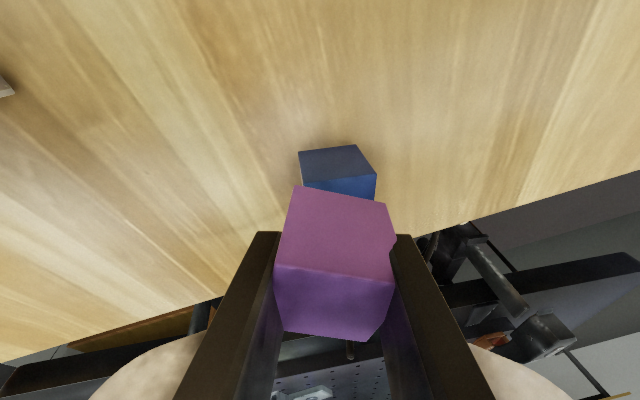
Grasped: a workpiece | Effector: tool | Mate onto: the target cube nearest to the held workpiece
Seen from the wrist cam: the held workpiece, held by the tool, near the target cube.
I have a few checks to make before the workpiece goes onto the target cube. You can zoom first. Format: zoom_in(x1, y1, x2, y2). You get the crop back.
zoom_in(150, 110, 430, 390)
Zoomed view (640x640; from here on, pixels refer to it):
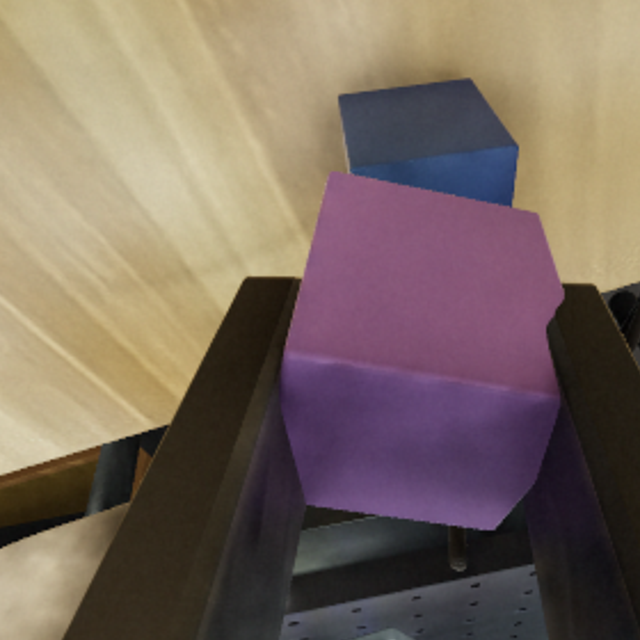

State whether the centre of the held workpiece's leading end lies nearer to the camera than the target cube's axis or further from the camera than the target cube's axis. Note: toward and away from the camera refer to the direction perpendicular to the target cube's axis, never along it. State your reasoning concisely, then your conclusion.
Leading end at (410, 266), target cube at (437, 223)
Gap along the axis ≈ 14.0 mm
Pushed straight on, it lands at (393, 202)
Its miss has a component of 33.2 px nearer to the camera
Scale that way ≈ 4.84 px/mm
Offset = 33.2 / 4.84 = 6.9 mm
=> nearer

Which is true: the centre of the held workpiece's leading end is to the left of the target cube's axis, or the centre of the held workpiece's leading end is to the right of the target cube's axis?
left

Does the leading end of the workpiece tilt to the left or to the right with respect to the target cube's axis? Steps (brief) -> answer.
Leading end at (410, 266)
20 mm back along its center line: (409, 405)
If it were straight, that would be at (448, 404)
The difference has a component of 37.2 px to the left
At about 9.92 px/mm, that's 37.2 / 9.92 = 3.8 mm
Its tail end leans asin(3.8 / 20) = 11° that way, so its leading end points to the right
=> right

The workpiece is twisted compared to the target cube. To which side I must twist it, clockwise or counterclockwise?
Counterclockwise

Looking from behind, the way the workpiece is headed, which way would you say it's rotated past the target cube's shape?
Clockwise.

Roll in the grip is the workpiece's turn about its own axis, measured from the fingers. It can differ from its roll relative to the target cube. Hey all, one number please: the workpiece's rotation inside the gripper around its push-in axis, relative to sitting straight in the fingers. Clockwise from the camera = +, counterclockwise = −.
13°

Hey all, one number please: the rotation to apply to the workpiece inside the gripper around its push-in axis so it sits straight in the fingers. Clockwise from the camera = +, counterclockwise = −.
-13°

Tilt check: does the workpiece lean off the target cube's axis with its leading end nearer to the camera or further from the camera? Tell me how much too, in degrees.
4° further

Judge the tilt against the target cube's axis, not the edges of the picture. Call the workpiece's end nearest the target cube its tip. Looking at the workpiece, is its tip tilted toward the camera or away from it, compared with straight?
away
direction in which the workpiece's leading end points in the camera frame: [0.04, -0.60, 0.80]
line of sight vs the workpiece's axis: 44°
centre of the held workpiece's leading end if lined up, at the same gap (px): (460, 286)
